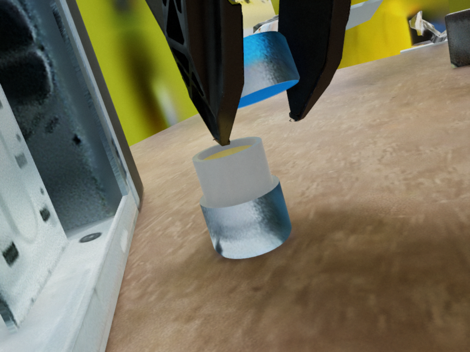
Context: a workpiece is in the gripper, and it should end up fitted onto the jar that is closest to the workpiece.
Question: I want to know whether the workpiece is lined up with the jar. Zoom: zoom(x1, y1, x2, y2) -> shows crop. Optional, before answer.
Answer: zoom(120, 0, 390, 270)
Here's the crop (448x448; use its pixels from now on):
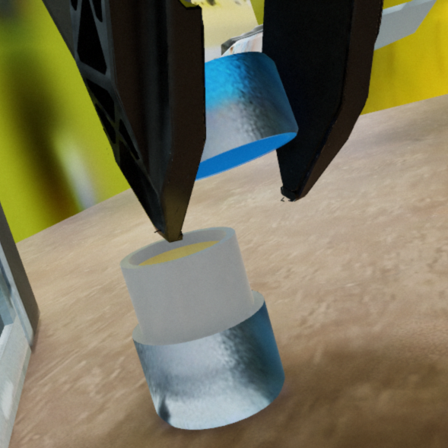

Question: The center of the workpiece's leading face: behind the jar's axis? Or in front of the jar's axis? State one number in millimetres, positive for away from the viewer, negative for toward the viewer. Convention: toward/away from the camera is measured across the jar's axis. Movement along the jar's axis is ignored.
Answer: +8

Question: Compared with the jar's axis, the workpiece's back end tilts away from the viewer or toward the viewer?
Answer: away

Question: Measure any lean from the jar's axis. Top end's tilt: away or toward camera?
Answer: away

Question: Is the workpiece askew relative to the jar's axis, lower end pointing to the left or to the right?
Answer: right

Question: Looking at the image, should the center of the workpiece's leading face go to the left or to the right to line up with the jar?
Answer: left

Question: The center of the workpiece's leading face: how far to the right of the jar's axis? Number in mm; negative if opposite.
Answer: +17
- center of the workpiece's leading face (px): (230, 160)
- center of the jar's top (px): (177, 246)
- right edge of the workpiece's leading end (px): (299, 134)
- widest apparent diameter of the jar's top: 119 px
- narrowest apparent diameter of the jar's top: 25 px
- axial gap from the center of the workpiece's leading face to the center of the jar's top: 14 mm
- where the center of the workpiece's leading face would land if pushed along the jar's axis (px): (246, 219)
